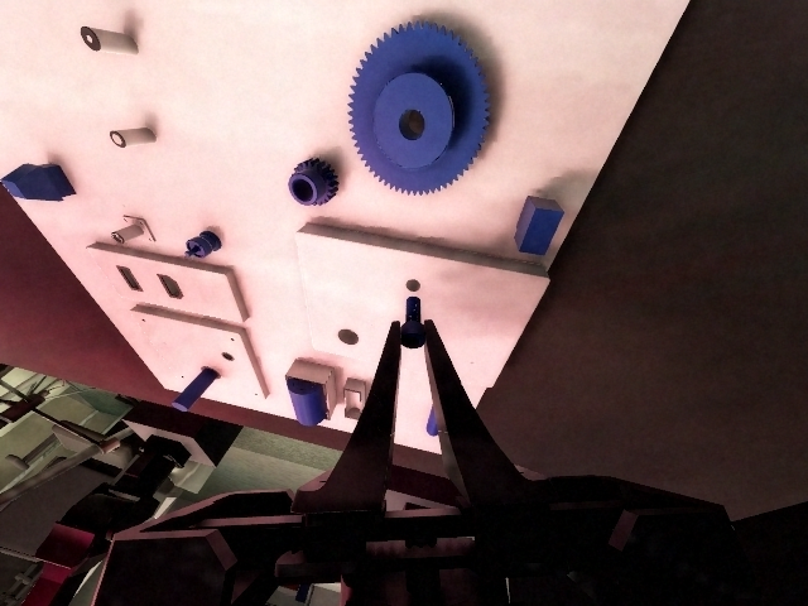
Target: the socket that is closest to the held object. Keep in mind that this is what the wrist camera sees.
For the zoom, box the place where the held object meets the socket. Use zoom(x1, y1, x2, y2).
zoom(330, 230, 460, 360)
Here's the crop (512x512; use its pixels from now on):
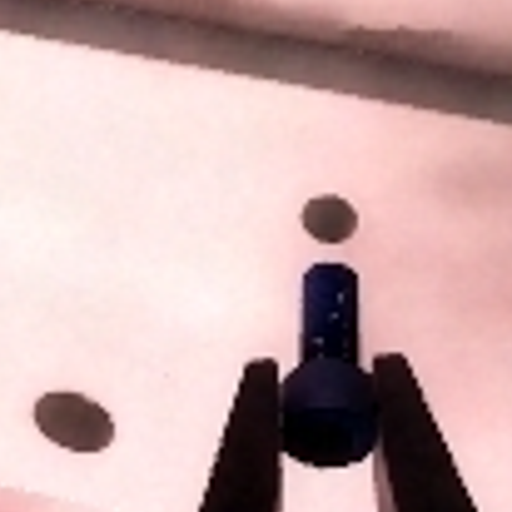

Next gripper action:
Tilt the held object's rear end 10 degrees left and 5 degrees toward the camera, pivoting on its leading end. Shift the held object 2 mm left and 3 mm away from the camera. Then push it straight in.
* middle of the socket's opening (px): x=329, y=220
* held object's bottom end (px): x=329, y=279
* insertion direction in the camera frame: [0.18, -0.60, 0.78]
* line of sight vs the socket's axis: 35 degrees
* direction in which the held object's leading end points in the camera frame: [0.03, -0.70, 0.71]
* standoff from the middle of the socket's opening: 18 mm
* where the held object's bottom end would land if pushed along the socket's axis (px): x=347, y=210
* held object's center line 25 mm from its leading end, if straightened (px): x=299, y=399
